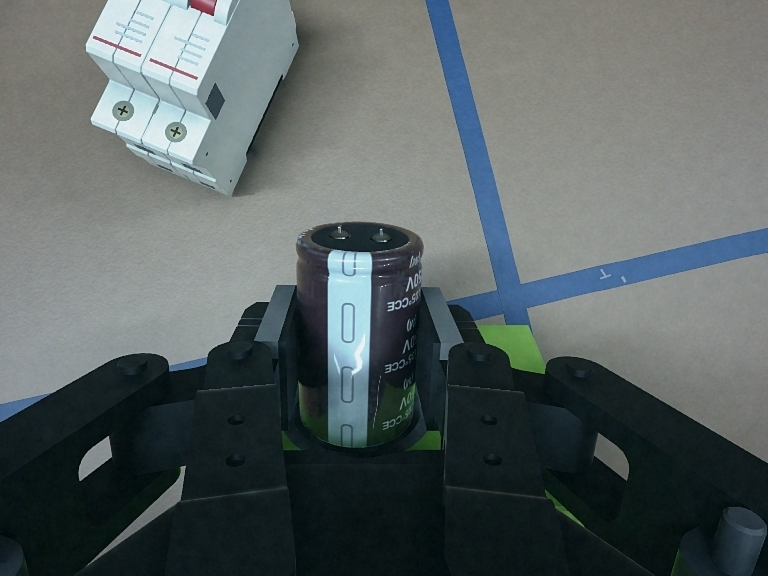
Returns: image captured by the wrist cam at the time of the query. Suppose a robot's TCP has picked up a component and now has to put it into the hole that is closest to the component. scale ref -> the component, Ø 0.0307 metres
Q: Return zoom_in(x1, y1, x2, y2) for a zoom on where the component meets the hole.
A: zoom_in(120, 106, 590, 576)
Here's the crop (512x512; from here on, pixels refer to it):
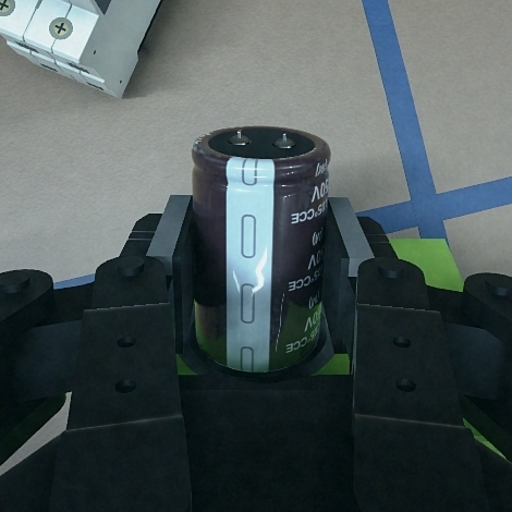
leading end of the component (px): (257, 335)
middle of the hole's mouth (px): (258, 329)
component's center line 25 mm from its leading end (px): (259, 246)
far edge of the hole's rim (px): (256, 289)
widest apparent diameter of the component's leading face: 122 px
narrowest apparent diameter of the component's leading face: 71 px
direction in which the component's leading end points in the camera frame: [-0.04, 0.93, 0.37]
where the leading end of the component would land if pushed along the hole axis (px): (258, 340)

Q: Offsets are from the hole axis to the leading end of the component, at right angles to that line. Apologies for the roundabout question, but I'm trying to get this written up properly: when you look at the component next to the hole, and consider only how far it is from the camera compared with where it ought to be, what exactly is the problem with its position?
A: It's too close to the camera

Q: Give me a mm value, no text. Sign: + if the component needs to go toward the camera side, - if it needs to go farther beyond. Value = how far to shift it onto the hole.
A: -4.7

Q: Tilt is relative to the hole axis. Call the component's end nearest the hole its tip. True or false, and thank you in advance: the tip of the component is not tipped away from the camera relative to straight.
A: True

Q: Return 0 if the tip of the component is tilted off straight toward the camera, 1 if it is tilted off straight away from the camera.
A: 0

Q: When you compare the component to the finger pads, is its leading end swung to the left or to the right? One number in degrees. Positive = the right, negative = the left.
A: 0

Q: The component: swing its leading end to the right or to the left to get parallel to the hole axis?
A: right

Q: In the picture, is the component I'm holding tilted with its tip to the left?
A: Yes
